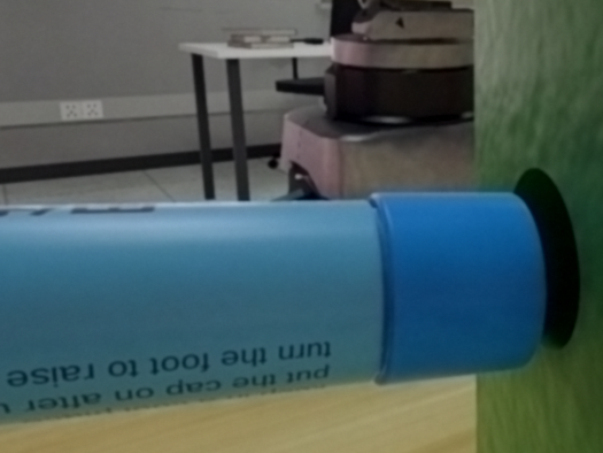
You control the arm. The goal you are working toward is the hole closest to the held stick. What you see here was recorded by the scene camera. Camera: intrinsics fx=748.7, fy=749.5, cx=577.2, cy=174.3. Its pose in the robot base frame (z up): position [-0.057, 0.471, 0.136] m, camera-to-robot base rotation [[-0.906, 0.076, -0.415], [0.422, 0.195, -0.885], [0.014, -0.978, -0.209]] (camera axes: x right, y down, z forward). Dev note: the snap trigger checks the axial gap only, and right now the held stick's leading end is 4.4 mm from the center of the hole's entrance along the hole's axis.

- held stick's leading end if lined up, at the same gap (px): (513, 262)
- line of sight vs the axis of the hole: 68.9 degrees
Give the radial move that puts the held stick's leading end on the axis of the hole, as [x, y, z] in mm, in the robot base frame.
[0.0, 0.0, 2.7]
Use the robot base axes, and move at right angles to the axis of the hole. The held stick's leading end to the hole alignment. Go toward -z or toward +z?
+z
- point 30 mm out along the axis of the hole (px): (334, 285)
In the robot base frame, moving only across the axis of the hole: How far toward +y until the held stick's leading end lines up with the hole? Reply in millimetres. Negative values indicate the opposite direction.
0.0
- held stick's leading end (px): (513, 279)
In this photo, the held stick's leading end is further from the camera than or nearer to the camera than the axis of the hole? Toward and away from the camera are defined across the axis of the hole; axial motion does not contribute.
further
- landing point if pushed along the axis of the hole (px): (540, 275)
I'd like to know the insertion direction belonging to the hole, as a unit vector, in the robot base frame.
[-1.00, 0.00, 0.00]
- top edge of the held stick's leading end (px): (508, 192)
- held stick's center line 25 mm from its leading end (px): (340, 290)
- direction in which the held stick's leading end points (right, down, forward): [0.90, 0.00, 0.43]
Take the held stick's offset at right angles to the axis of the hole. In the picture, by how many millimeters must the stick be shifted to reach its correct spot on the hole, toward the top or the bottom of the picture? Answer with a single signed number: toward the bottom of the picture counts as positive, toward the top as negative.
-2.6 mm
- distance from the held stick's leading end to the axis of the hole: 2.7 mm
